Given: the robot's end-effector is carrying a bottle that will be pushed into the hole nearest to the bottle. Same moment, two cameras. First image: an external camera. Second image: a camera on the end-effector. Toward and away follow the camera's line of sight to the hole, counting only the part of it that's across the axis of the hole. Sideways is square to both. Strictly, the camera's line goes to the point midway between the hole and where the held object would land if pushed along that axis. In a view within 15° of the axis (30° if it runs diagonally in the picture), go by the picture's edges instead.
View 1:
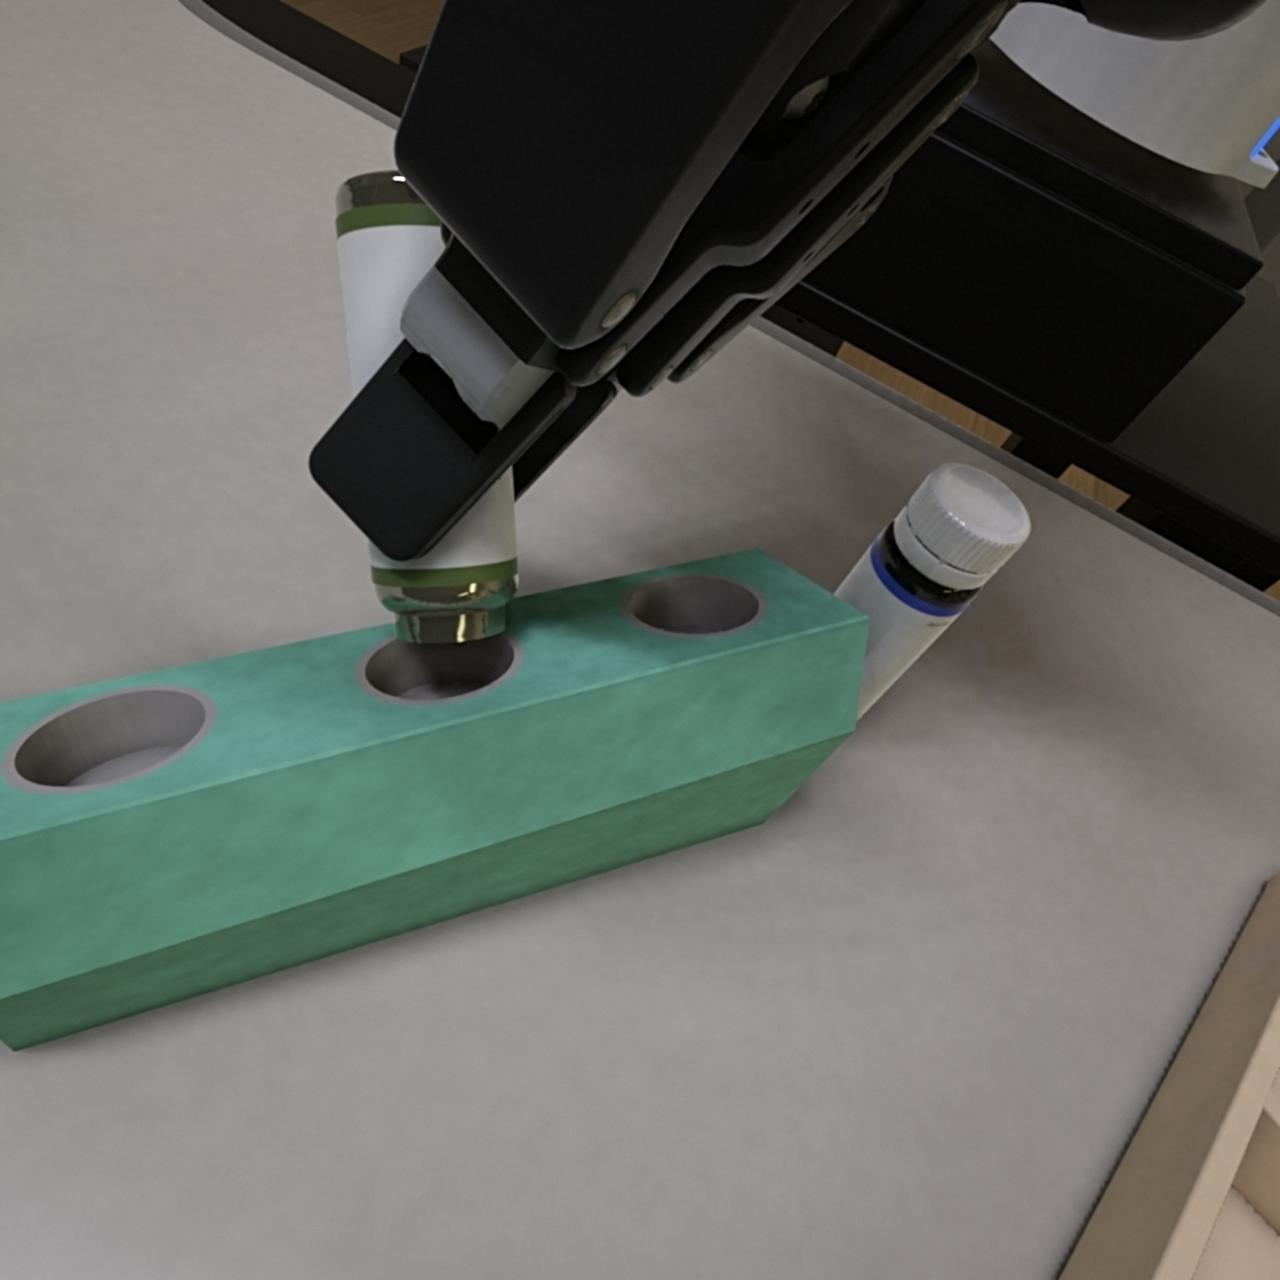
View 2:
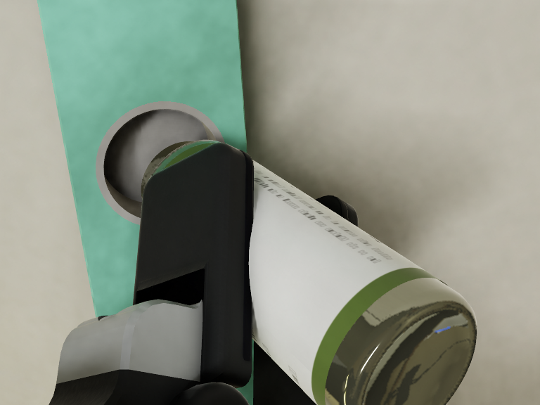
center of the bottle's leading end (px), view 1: [450, 630]
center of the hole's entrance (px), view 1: [440, 660]
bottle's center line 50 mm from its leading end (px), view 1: [425, 321]
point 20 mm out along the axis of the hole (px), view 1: [424, 550]
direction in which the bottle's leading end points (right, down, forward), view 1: [0.03, 0.97, 0.22]
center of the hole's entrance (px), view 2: [164, 166]
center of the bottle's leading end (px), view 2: [182, 183]
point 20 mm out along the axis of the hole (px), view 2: [183, 200]
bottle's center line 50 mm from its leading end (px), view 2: [331, 304]
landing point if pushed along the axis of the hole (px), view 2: [178, 177]
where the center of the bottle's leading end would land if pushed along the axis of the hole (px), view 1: [453, 649]
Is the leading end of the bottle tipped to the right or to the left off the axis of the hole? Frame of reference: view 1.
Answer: left
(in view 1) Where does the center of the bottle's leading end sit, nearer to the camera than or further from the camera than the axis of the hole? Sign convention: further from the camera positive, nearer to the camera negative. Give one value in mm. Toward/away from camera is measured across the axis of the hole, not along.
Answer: 3
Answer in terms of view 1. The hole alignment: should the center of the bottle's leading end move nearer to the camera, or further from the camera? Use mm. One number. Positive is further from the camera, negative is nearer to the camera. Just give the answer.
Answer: -3
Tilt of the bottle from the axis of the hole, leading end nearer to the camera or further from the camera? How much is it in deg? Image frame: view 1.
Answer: nearer, 15°
